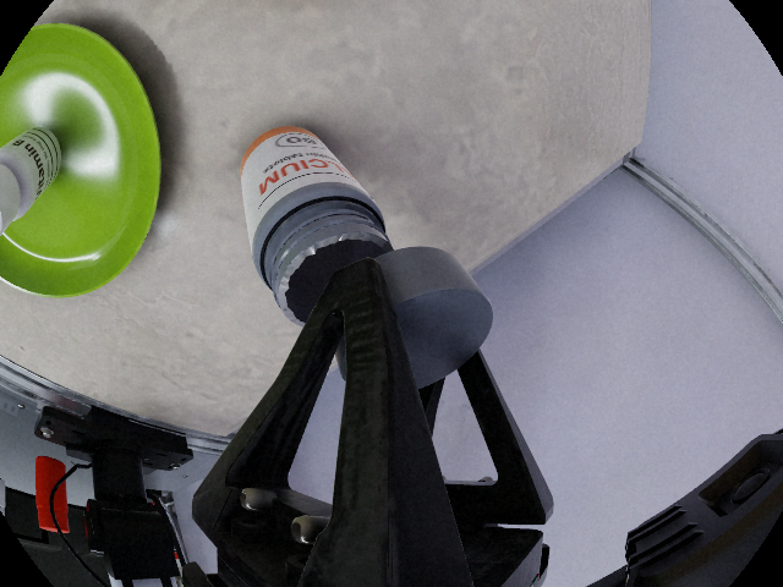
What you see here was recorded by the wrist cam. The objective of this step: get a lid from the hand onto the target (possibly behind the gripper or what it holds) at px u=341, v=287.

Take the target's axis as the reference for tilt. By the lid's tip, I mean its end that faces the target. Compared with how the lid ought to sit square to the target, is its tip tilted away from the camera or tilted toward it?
Away from the camera
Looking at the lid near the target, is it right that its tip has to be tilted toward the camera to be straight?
Yes
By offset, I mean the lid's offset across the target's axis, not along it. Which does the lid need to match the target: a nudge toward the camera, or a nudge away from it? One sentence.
It needs a nudge toward the camera.
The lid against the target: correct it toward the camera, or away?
toward the camera
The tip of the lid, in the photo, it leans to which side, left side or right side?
right
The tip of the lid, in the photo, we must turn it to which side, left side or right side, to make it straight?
left
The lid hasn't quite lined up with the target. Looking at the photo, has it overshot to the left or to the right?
It has overshot to the right.
